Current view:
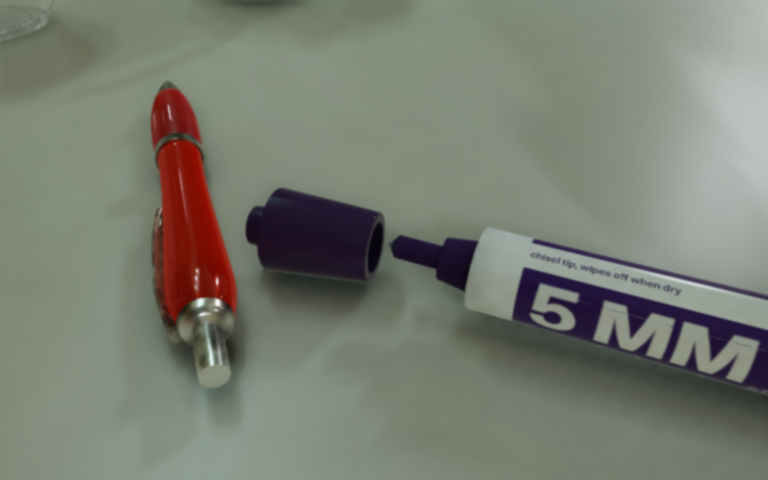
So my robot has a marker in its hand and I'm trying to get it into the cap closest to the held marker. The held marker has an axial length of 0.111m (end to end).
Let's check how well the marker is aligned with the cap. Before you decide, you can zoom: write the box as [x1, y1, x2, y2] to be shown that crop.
[350, 80, 570, 300]
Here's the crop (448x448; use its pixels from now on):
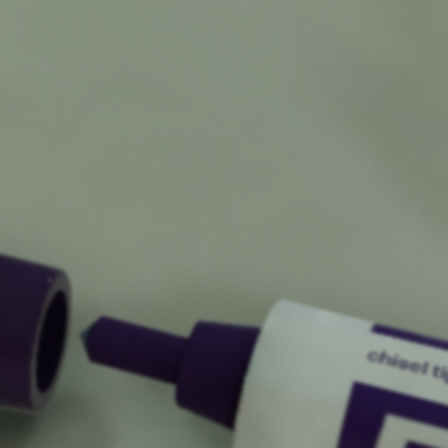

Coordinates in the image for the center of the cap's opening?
[51, 341]

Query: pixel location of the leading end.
[79, 334]

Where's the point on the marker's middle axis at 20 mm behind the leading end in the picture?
[266, 383]

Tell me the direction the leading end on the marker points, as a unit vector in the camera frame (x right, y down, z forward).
[-0.93, -0.25, 0.29]

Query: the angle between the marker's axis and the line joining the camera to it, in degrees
73.9

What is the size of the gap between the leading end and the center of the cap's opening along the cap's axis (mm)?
4

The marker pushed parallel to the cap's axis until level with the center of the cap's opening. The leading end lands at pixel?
[46, 327]

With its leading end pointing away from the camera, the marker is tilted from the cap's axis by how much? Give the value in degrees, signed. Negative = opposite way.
3.5

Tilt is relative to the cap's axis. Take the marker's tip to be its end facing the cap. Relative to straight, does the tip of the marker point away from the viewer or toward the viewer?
away

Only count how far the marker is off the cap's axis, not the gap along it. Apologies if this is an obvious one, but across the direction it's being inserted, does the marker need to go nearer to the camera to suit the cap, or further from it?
further

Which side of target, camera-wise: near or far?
Near.

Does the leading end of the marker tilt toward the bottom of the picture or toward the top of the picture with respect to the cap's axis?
up
